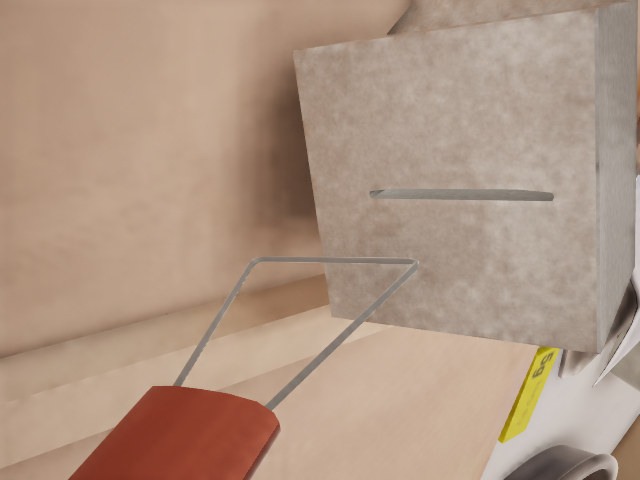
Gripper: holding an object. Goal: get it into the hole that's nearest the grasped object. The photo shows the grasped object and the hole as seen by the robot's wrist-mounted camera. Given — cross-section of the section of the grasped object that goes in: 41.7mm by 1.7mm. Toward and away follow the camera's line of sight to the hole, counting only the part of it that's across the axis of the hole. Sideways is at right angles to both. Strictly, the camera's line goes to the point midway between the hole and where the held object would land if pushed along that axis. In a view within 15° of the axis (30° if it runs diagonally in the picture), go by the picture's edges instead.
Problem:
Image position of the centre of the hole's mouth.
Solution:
(453, 194)

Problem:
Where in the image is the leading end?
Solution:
(333, 258)

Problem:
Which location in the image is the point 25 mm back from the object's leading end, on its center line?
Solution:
(280, 327)

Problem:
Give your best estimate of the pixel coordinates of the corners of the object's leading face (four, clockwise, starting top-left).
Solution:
(257, 255), (419, 256), (420, 261), (258, 259)

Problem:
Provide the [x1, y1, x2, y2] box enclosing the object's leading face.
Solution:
[257, 255, 420, 261]

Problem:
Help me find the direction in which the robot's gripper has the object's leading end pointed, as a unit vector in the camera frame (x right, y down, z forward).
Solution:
[0.42, -0.51, 0.75]

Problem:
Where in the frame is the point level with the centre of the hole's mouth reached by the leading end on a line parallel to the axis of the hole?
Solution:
(371, 232)

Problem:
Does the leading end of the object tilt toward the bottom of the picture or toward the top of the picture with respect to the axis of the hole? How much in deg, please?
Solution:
12 deg up

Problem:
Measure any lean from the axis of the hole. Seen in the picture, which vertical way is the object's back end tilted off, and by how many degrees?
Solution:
Down, 12°

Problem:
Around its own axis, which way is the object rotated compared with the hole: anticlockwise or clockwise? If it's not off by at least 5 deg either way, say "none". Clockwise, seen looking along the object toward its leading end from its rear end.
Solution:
none

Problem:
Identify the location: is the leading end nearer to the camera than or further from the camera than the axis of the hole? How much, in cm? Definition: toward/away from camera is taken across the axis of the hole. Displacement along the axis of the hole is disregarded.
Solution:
2.37 cm further

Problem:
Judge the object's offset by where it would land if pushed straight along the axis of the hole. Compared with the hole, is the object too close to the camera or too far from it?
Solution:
Too far
